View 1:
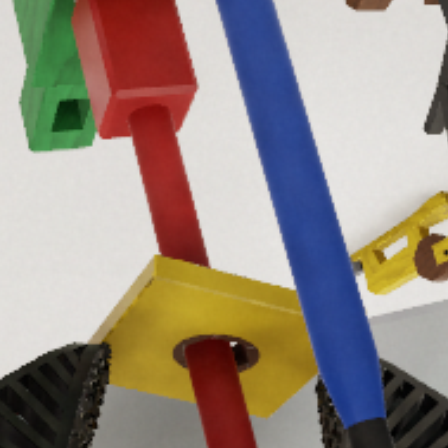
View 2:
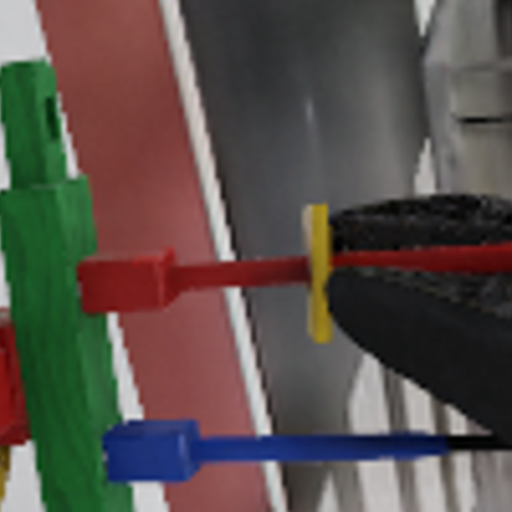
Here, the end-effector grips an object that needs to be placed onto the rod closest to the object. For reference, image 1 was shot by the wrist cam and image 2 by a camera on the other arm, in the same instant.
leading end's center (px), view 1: [216, 331]
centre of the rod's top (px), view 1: [149, 116]
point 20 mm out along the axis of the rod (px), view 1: [182, 249]
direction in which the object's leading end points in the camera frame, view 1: [0.02, -0.88, 0.48]
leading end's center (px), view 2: [309, 272]
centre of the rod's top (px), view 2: [170, 278]
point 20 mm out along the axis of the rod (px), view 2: [257, 273]
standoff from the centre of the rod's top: 32.0 mm
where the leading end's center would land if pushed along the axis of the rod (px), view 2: [168, 280]
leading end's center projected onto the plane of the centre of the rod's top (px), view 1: [161, 115]

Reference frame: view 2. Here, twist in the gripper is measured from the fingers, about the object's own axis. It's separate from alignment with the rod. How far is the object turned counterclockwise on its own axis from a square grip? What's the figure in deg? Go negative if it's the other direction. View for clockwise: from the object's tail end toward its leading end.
-18.7

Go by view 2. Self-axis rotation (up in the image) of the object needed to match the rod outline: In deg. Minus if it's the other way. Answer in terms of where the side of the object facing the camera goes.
-11.0

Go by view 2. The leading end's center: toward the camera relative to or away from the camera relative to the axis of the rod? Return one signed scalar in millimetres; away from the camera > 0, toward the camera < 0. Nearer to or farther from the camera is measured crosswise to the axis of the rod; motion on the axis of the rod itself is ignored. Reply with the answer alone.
-1.6

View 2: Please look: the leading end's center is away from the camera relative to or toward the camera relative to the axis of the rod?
toward

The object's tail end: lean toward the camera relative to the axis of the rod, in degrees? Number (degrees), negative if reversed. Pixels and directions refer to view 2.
-17.5

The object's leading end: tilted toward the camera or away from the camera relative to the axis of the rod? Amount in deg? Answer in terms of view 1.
away, 10.8°

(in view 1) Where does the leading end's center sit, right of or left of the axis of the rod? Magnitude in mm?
right, 1.6 mm

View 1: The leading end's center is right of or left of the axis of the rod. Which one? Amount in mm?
right, 1.6 mm
